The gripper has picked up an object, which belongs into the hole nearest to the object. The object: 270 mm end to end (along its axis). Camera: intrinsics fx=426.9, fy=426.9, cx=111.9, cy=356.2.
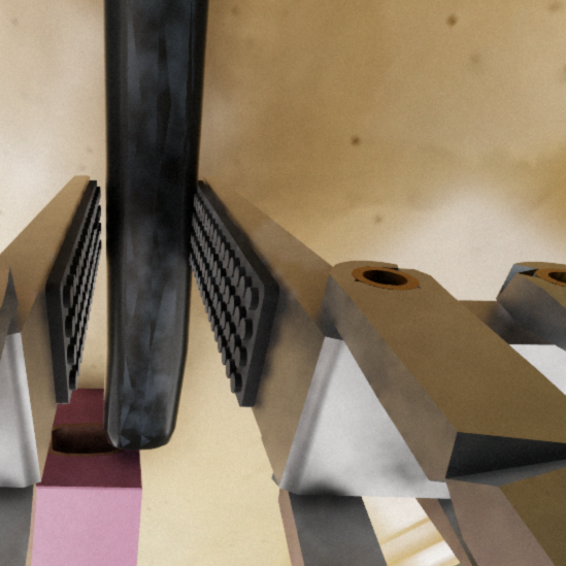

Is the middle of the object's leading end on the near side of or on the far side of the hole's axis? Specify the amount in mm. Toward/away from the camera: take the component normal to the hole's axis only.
near side, 3 mm
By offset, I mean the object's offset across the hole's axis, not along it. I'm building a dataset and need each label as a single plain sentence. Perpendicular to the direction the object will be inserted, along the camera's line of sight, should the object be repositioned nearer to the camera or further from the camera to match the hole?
It should be repositioned further from the camera.
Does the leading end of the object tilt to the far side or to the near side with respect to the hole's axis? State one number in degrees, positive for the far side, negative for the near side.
-1
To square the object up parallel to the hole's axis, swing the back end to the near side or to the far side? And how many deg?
near side, 1°
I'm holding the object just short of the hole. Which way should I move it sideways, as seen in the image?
Left.
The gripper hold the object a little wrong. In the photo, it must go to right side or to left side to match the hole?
Left side
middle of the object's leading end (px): [138, 442]
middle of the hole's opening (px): [85, 438]
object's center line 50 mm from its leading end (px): [142, 319]
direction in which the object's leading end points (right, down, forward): [0.00, 0.86, 0.51]
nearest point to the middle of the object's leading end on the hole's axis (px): [85, 435]
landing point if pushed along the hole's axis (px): [138, 445]
